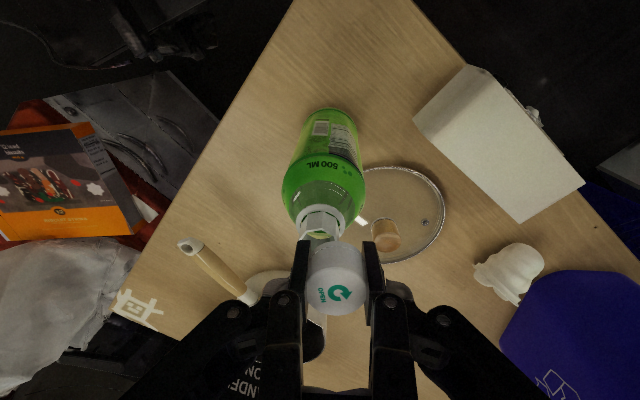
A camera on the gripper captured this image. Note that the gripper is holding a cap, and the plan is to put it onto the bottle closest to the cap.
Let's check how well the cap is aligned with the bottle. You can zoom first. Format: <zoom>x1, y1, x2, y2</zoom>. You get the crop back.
<zoom>290, 200, 440, 350</zoom>
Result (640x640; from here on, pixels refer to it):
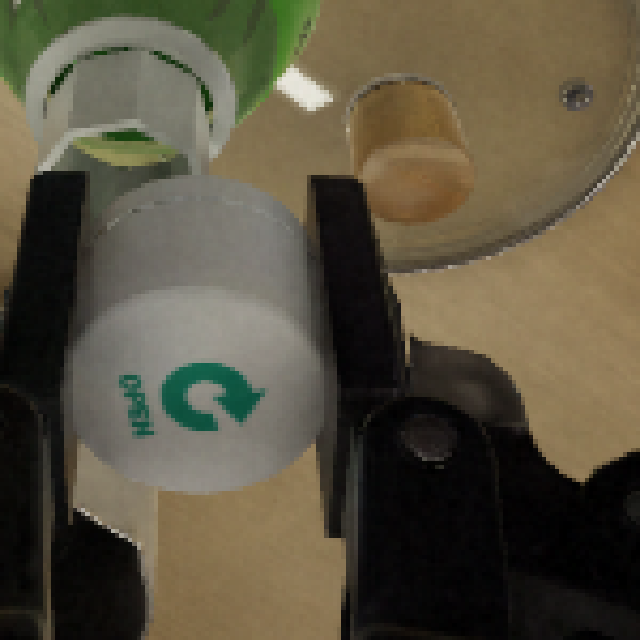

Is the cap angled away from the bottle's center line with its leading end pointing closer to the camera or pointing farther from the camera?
farther

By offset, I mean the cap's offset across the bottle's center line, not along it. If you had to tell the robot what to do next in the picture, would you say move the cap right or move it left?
I'd say move it left.

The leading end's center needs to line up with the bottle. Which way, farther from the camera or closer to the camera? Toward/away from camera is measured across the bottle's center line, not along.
farther

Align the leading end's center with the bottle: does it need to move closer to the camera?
no

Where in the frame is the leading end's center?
(196, 273)

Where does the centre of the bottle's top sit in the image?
(122, 189)

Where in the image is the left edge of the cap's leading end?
(76, 266)

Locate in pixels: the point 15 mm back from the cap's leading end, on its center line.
(196, 360)

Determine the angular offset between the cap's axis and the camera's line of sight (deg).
39

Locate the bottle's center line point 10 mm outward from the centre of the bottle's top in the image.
(117, 239)

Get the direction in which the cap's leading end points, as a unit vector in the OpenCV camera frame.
[0.06, -0.43, 0.90]

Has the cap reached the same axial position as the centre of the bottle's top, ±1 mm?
no

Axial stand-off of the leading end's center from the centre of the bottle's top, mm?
19.2 mm

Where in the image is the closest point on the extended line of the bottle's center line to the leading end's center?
(112, 291)

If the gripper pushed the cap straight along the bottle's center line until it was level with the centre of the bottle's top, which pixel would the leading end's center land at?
(198, 171)

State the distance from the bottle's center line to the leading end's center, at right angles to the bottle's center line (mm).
11.1
